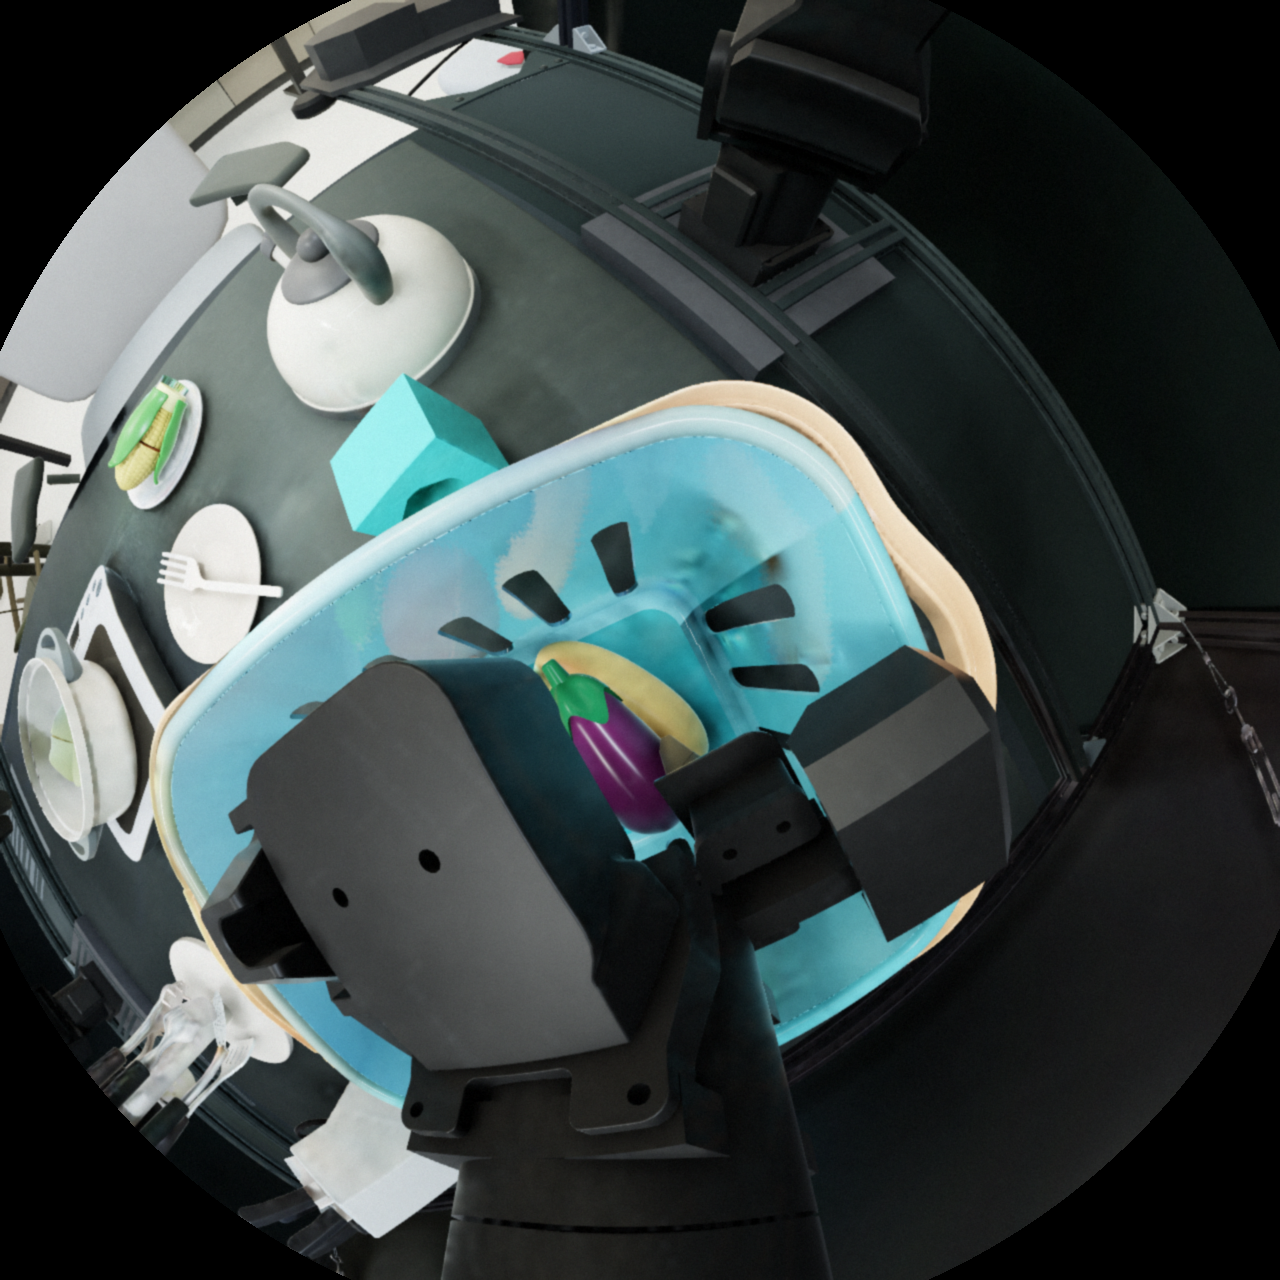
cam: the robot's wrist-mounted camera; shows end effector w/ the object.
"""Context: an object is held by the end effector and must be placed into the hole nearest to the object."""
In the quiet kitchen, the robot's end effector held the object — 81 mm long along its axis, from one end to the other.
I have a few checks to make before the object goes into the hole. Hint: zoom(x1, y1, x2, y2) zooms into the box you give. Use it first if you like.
zoom(210, 340, 900, 1030)
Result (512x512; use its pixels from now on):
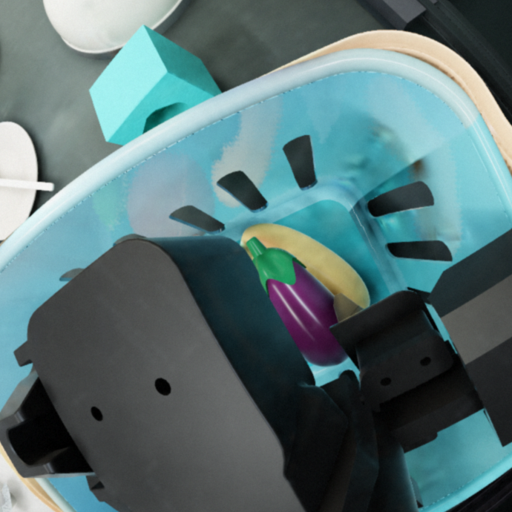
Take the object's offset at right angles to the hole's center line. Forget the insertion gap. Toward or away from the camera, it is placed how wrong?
Too far away from the camera
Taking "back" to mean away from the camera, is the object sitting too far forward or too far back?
too far back
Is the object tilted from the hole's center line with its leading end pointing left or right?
left
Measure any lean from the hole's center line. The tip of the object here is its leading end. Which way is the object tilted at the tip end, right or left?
Left
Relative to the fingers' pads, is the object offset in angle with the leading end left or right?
left
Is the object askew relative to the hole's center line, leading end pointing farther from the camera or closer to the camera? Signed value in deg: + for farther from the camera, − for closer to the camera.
-17.4
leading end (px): [249, 239]
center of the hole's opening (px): [168, 123]
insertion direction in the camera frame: [-0.54, -0.82, 0.20]
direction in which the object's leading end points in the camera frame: [-0.59, -0.80, -0.12]
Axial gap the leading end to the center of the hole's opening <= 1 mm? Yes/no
no
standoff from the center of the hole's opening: 73.5 mm
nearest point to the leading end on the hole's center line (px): [230, 240]
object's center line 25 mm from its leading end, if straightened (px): [275, 282]
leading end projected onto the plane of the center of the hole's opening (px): [188, 131]
